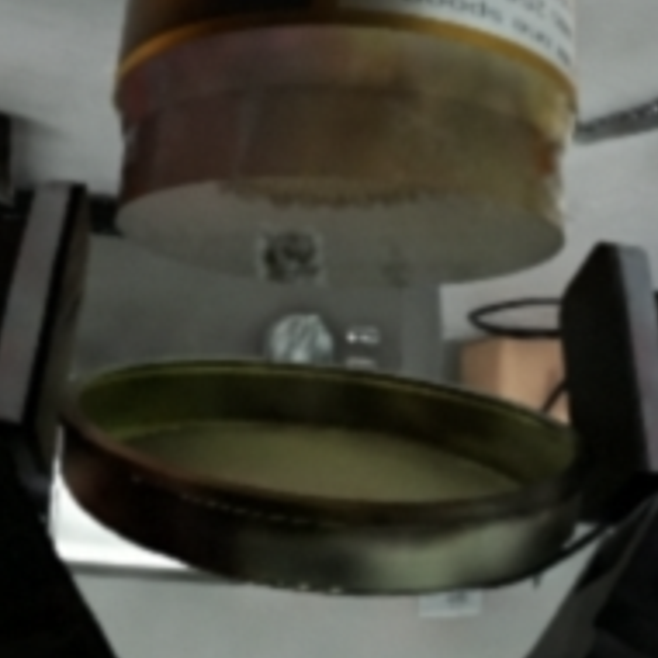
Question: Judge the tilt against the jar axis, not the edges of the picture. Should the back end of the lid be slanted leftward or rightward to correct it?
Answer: It should be slanted rightward.
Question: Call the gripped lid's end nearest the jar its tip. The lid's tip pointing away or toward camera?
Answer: toward
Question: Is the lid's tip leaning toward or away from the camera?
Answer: It's leaning toward the camera.
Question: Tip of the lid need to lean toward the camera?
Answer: No
